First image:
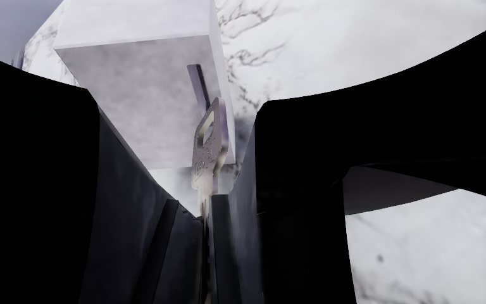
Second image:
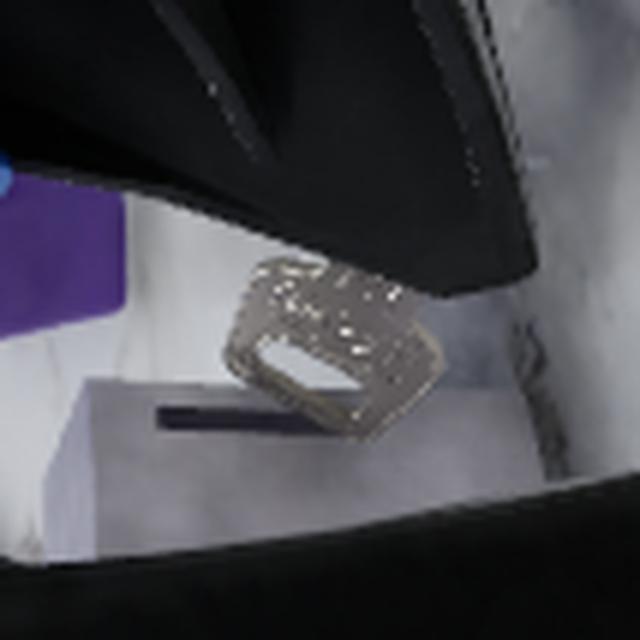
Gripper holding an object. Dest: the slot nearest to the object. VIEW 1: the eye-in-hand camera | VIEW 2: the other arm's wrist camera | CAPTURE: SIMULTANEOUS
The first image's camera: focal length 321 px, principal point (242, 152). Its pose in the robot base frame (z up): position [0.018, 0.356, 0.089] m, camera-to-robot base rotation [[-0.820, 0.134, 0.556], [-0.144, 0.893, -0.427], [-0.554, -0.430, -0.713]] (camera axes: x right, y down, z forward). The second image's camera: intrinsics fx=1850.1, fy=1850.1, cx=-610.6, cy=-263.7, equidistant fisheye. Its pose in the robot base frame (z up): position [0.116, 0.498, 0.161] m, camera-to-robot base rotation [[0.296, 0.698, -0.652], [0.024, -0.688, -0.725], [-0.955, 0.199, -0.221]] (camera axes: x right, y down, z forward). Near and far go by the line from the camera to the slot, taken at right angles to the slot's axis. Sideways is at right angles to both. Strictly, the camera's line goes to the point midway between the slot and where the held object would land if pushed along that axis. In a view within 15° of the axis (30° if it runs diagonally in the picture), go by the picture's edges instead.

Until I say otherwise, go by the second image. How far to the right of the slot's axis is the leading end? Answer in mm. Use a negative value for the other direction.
2.8
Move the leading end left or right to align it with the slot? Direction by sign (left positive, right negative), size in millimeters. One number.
2.8
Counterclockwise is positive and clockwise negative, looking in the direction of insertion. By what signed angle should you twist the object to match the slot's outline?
+29.0°
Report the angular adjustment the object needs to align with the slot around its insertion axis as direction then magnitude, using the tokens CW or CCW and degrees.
CCW 29.0
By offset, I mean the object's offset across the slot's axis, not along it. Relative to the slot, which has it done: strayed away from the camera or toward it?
away
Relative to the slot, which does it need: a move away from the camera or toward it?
toward
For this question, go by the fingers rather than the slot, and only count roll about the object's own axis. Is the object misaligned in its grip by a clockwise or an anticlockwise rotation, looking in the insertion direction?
Clockwise
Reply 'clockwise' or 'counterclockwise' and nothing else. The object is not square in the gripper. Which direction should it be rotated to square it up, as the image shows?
counterclockwise
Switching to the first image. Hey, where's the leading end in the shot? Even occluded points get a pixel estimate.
(208, 113)
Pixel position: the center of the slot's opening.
(202, 99)
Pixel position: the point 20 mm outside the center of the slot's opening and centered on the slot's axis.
(200, 158)
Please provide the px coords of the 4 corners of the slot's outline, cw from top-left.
(186, 64), (200, 63), (216, 125), (205, 126)
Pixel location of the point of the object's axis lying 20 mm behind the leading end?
(207, 177)
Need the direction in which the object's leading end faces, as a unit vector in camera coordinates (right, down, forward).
[-0.04, -0.89, 0.45]
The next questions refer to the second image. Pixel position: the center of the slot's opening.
(258, 421)
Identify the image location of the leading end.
(292, 403)
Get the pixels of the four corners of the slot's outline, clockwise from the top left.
(155, 405), (355, 412), (359, 436), (157, 429)
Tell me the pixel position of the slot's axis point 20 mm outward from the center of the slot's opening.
(309, 320)
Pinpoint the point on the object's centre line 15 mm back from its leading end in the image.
(343, 329)
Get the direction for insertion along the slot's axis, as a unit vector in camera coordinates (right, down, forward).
[0.04, 0.82, 0.57]
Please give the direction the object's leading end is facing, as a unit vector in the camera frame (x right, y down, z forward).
[-0.05, 0.81, 0.59]
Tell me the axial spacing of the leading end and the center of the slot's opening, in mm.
2.5 mm
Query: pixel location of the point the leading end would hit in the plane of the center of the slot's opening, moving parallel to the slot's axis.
(286, 416)
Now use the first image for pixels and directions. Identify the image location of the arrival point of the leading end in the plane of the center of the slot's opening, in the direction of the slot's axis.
(208, 107)
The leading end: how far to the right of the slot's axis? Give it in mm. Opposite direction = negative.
1.7
